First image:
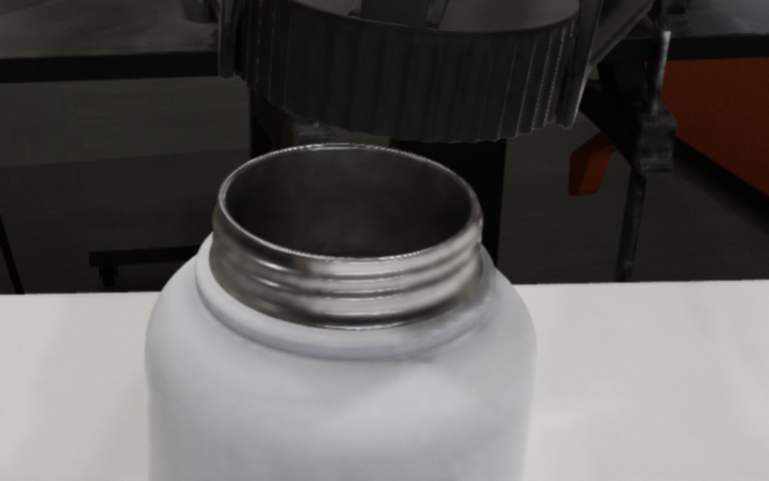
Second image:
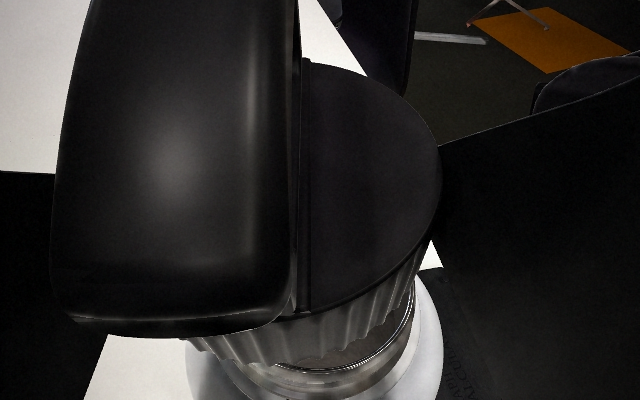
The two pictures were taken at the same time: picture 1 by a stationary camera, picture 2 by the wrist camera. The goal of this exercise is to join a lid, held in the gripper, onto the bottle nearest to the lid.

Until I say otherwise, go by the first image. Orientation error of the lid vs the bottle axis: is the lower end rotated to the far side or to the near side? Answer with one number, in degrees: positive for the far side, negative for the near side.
-3.4

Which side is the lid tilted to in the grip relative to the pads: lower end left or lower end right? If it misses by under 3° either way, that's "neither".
neither

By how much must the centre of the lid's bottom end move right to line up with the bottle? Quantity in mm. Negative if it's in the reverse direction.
-9.7

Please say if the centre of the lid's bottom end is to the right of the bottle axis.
Yes

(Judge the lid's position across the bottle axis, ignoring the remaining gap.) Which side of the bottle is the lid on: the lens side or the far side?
the far side

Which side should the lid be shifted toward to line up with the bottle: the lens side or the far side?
the lens side

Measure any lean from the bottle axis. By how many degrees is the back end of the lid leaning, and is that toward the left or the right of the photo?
4.0°, toward the right.

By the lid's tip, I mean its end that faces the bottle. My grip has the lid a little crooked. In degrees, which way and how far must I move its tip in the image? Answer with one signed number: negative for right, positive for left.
-4.0°
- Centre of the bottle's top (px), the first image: [349, 196]
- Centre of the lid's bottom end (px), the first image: [399, 82]
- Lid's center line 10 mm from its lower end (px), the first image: [405, 37]
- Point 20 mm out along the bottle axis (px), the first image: [352, 111]
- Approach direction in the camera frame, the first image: [-0.05, 0.88, 0.47]
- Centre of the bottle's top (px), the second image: [317, 275]
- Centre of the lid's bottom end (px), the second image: [280, 222]
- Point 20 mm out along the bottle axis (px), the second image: [319, 233]
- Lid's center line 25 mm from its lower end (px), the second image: [267, 147]
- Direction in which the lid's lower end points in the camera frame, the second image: [0.03, 0.62, 0.78]
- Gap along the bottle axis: 26.7 mm
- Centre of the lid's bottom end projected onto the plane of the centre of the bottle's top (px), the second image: [284, 281]
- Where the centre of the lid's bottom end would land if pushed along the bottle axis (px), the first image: [393, 196]
